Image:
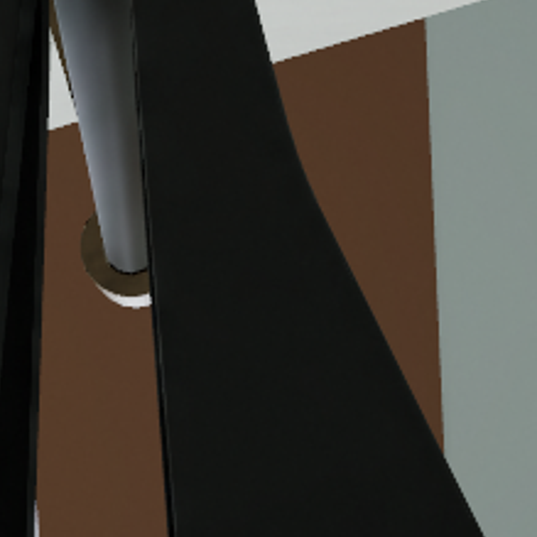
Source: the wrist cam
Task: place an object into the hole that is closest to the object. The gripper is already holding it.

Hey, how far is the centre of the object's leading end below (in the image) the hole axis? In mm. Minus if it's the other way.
0.5

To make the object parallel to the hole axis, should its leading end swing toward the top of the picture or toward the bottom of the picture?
Up

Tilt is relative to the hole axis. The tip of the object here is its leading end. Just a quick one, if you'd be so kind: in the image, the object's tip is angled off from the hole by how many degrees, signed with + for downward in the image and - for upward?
+5°

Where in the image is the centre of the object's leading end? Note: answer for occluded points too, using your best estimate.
(130, 246)

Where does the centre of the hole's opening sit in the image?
(131, 246)

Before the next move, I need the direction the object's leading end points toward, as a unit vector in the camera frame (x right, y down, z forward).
[0.00, 0.25, 0.97]

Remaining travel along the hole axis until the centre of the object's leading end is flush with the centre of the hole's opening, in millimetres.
Can't tell exactly when looking along the axis: roughly 0 to 18 mm. A side view would settle it.

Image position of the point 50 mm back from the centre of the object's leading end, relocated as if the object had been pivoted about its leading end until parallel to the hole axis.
(124, 226)

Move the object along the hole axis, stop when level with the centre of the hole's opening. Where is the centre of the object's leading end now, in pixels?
(131, 249)

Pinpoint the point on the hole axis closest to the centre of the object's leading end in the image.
(130, 244)
